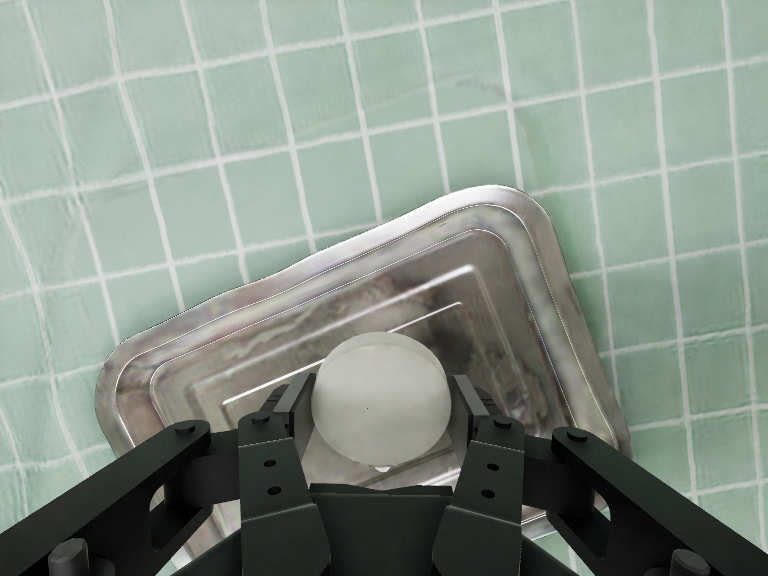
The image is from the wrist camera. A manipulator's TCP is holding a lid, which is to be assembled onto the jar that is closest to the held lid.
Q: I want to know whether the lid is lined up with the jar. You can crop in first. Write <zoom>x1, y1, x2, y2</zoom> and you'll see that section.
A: <zoom>260, 150, 600, 490</zoom>
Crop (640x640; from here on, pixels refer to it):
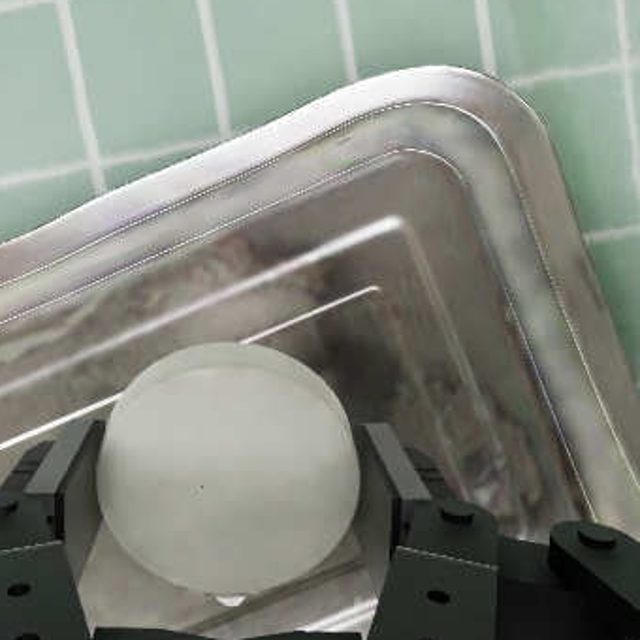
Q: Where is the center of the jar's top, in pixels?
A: (226, 507)
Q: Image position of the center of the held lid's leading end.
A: (228, 455)
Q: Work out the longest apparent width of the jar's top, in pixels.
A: 195
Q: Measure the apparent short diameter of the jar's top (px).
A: 183
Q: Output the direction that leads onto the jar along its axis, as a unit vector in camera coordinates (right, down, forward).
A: [-0.02, -0.12, 0.99]
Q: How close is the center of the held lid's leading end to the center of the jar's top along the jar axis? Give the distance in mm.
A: 13.4 mm
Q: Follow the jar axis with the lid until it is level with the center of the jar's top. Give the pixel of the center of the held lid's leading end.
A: (228, 432)
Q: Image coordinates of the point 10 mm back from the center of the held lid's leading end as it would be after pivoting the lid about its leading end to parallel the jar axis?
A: (229, 474)
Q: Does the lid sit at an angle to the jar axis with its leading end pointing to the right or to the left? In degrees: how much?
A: 1° right
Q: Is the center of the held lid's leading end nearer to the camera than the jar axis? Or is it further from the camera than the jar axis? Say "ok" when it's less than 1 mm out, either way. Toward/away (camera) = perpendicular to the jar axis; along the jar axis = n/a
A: nearer
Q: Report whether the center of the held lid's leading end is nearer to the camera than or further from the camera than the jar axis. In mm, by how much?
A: 18.2 mm nearer
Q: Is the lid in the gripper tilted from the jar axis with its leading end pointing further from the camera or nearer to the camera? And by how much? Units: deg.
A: 11° nearer
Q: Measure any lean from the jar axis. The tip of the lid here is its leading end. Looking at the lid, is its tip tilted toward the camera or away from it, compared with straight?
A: toward
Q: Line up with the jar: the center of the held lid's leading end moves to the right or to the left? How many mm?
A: 0.7 mm left
